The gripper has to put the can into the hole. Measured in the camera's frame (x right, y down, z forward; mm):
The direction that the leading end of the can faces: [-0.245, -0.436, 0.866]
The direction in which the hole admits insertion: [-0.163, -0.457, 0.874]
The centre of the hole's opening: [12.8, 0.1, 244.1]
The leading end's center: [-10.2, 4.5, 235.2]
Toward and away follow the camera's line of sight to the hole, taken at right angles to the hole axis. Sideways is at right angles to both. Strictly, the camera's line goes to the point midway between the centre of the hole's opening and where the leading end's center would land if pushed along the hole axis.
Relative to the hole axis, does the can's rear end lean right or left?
right
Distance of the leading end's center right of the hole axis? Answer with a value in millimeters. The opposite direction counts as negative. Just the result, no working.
-23
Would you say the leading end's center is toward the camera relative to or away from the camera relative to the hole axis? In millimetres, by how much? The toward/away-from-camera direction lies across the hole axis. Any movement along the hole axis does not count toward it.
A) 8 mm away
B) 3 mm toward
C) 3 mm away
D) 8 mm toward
D
